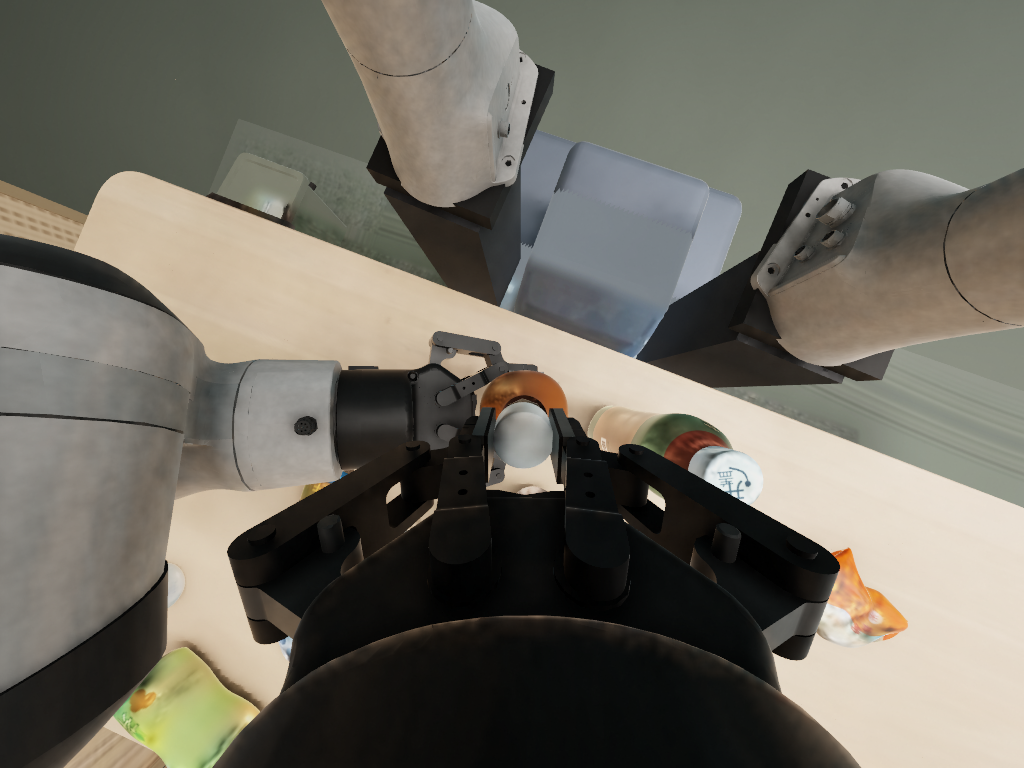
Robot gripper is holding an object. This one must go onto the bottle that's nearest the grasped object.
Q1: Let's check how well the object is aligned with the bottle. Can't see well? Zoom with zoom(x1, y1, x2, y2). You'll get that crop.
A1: zoom(480, 390, 580, 490)
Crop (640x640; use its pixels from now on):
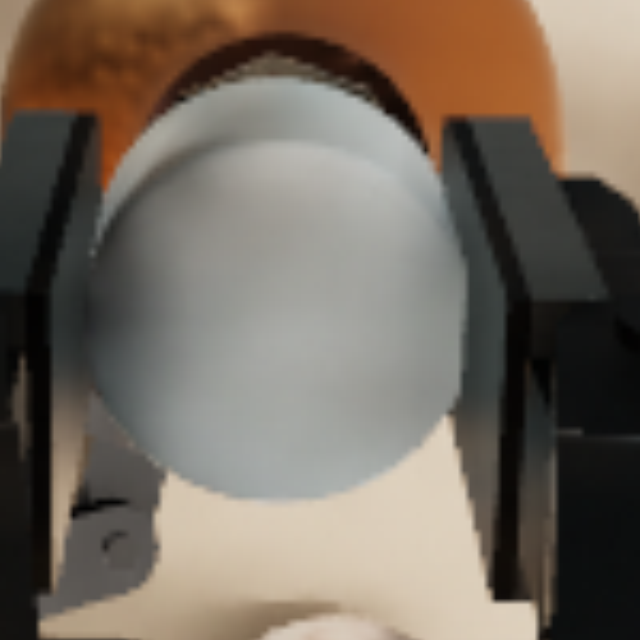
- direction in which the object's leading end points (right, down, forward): [0.02, -0.24, 0.97]
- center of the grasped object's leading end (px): (274, 243)
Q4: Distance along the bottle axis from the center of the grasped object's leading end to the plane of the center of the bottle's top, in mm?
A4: Unclear from nearly end-on: roughly 1 to 18 mm. A side view would help.
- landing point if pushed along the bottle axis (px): (274, 235)
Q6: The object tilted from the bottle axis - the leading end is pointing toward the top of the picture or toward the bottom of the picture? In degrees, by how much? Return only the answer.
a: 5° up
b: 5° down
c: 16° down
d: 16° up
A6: d
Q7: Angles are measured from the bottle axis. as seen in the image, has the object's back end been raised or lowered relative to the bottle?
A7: it's been lowered.
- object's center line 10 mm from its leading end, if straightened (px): (275, 258)
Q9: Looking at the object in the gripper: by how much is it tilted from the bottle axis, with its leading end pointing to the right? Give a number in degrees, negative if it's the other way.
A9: -1
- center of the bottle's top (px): (278, 196)
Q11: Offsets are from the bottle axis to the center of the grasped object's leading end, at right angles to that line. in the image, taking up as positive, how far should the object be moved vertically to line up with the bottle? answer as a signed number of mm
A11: +3.4 mm
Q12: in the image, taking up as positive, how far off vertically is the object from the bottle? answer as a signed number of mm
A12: -3.4 mm
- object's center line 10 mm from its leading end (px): (276, 292)
